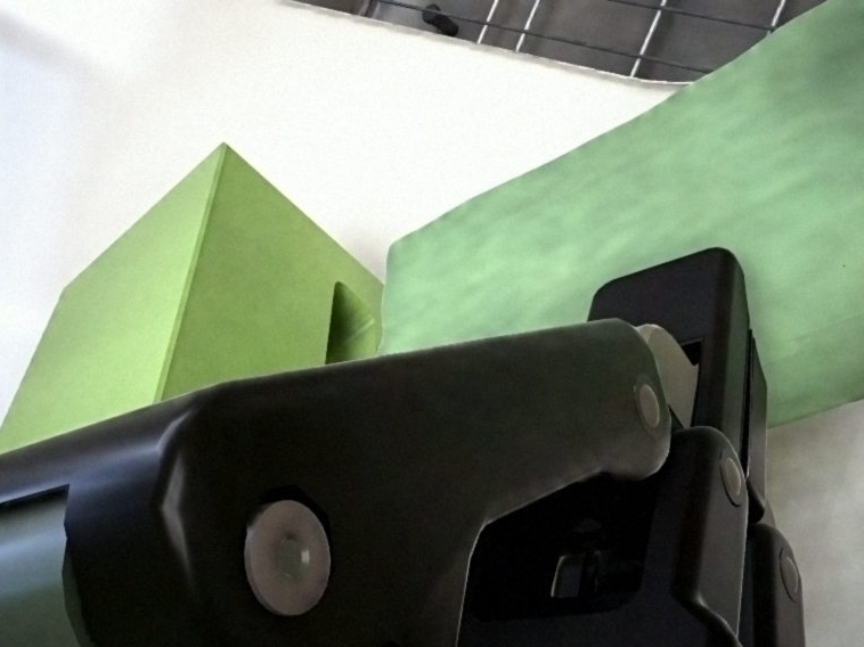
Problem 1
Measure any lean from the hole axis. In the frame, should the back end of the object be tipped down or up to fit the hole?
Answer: up

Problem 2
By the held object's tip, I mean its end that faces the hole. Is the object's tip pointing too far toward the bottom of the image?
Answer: No
